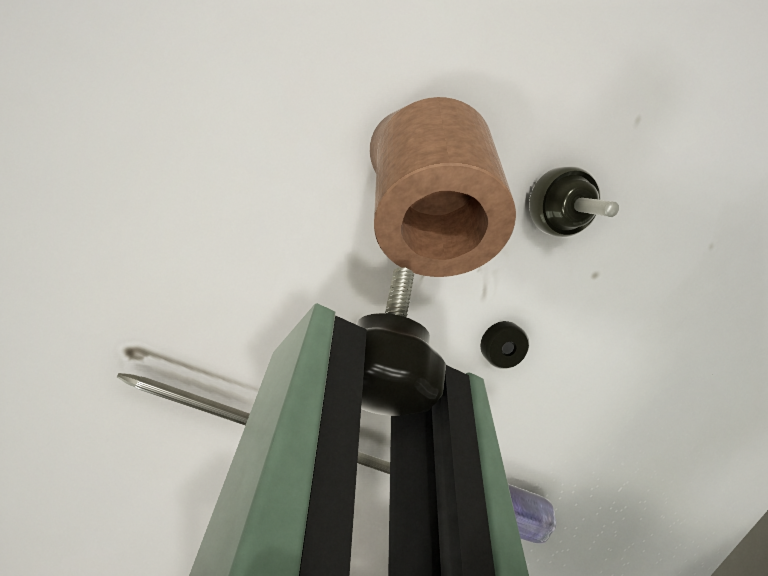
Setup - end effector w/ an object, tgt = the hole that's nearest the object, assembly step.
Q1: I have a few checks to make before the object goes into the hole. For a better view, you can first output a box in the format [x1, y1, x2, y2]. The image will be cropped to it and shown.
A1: [220, 100, 550, 430]
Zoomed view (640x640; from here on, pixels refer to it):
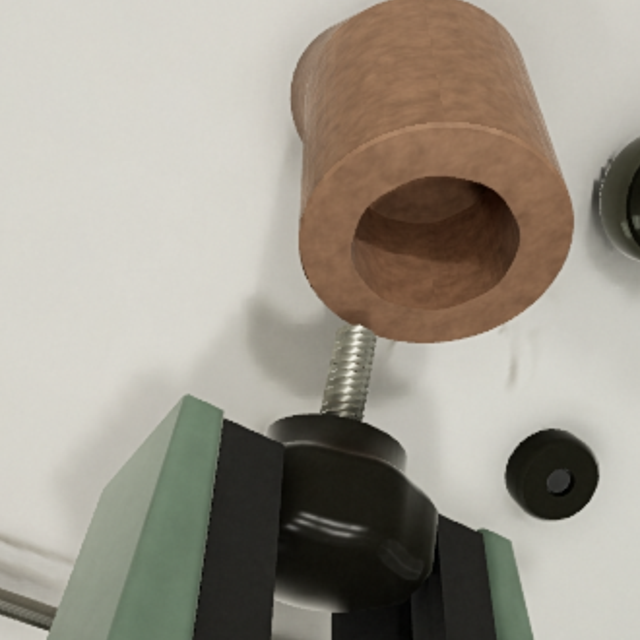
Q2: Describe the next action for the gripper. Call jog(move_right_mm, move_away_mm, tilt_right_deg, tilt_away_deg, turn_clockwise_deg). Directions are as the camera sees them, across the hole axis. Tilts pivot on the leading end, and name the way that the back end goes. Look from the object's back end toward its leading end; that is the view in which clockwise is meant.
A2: jog(11.7, -4.1, 11, -11, 0)
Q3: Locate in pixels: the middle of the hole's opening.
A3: [434, 247]
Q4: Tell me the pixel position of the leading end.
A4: [356, 337]
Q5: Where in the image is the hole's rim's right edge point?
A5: [520, 239]
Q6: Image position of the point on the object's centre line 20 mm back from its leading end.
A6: [331, 470]
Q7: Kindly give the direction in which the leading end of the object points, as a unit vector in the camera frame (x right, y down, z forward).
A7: [0.17, -0.83, 0.53]
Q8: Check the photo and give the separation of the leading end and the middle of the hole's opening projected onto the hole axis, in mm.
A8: 13
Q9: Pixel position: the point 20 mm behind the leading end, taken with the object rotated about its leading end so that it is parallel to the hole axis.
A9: [359, 454]
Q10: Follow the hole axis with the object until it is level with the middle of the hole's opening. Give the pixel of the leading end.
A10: [354, 277]
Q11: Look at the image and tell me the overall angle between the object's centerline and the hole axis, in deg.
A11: 15
